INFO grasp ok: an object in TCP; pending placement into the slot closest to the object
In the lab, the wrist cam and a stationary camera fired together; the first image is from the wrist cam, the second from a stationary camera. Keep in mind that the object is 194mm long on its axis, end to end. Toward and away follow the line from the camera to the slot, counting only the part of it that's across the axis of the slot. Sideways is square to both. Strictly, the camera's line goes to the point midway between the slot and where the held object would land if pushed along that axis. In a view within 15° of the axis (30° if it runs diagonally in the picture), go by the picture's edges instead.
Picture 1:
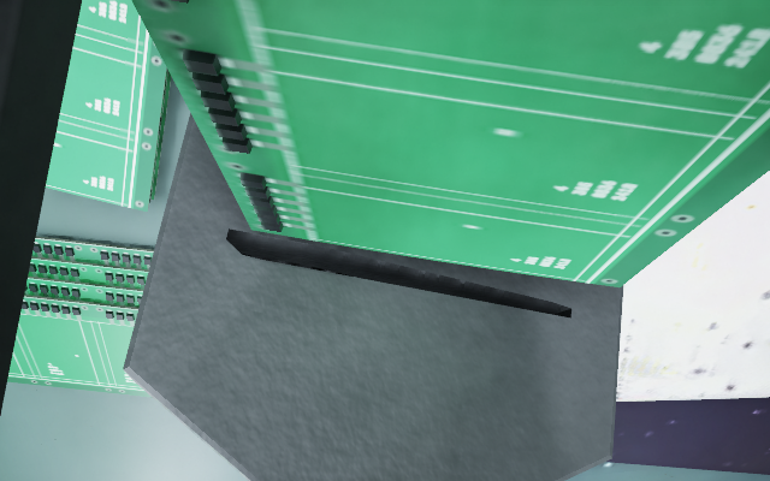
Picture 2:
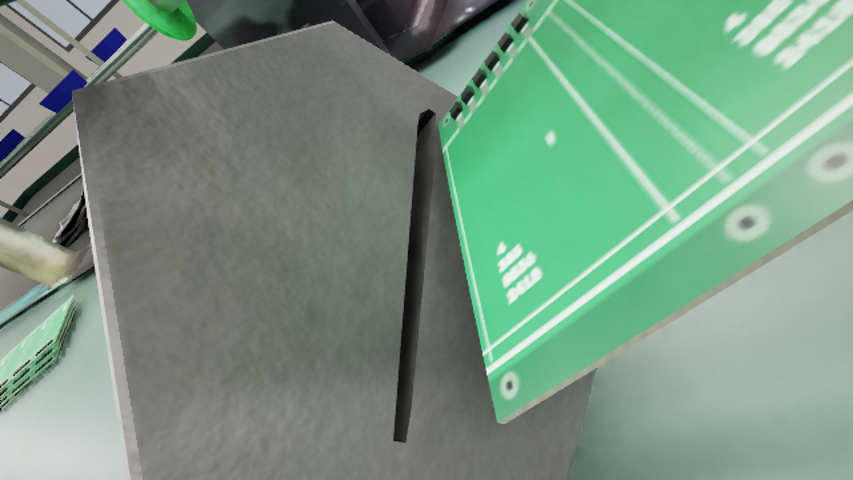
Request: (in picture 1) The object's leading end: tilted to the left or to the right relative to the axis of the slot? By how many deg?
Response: right, 15°
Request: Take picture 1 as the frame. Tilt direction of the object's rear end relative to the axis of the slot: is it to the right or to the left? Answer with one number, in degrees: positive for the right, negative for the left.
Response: -15
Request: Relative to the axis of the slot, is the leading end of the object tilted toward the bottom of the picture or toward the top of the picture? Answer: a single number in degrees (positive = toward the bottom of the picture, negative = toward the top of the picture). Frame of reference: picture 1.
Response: 3
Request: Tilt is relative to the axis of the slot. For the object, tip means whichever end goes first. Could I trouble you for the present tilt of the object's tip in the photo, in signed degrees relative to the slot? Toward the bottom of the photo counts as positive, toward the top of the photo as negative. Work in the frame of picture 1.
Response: +3°
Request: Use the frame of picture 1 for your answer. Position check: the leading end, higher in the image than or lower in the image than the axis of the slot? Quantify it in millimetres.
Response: higher, 2 mm
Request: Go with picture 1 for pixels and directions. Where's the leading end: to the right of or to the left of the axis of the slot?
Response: right
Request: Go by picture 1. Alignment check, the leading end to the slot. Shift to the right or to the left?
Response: left
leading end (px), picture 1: (434, 256)
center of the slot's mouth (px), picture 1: (408, 275)
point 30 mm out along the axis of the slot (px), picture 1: (454, 244)
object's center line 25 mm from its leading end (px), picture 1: (443, 217)
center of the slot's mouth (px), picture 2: (420, 233)
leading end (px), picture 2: (458, 221)
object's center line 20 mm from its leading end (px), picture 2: (526, 144)
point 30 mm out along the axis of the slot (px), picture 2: (514, 152)
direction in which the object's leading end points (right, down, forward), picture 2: [-0.55, 0.64, 0.54]
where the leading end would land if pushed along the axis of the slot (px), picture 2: (428, 245)
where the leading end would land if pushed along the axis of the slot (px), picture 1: (418, 267)
